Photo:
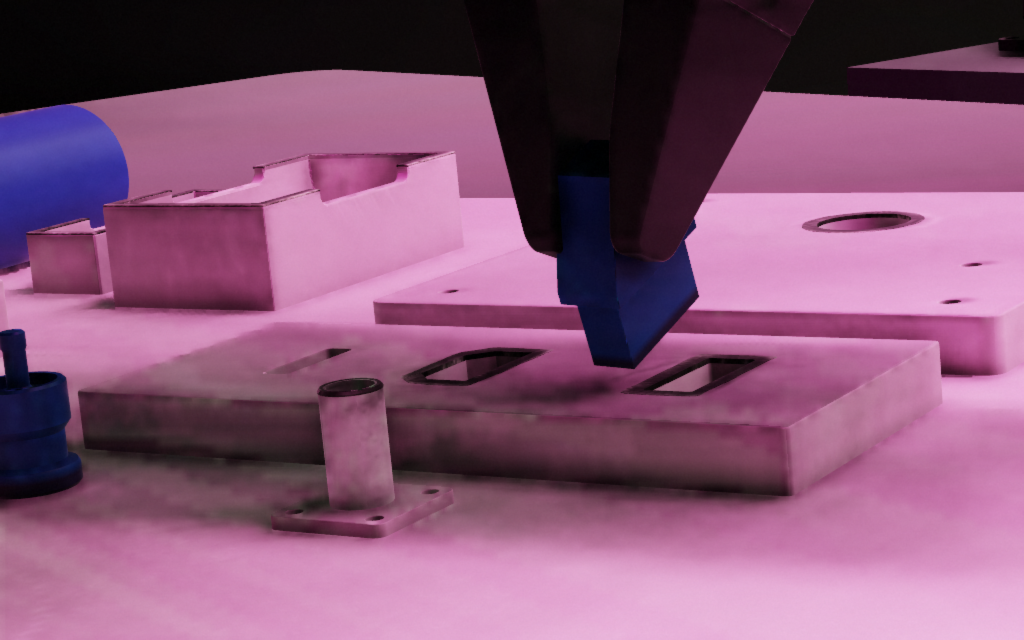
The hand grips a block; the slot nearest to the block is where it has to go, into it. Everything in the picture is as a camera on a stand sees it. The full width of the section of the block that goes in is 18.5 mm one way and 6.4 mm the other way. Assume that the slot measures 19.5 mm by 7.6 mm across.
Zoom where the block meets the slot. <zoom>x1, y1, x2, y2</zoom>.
<zoom>390, 100, 860, 570</zoom>
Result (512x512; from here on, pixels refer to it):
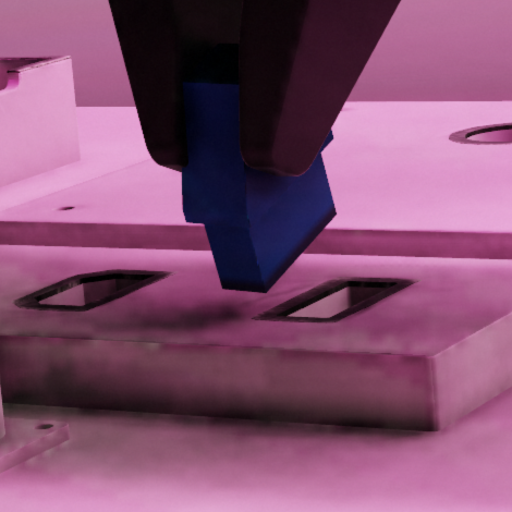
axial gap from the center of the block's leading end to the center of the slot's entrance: 6.8 mm
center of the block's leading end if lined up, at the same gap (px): [334, 245]
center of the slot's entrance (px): [338, 299]
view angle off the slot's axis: 78 deg
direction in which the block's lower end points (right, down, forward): [0.25, 0.85, 0.47]

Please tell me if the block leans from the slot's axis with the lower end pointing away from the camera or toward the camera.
away

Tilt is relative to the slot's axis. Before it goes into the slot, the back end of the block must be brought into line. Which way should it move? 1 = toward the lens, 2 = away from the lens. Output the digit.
2

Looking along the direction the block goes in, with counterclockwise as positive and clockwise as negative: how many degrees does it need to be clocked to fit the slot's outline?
4°
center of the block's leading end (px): [280, 250]

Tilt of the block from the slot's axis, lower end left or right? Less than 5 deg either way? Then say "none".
right

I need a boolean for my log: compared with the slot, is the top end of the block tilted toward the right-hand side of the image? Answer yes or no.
no
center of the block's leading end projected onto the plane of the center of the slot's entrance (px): [284, 304]

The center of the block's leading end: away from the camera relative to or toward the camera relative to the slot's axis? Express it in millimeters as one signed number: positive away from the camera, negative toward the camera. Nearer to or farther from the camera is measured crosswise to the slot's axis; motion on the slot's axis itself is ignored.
-0.6
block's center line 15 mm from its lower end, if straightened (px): [270, 131]

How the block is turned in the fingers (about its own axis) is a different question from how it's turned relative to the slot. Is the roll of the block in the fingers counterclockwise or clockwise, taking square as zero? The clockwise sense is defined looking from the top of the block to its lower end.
clockwise
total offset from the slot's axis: 6.7 mm
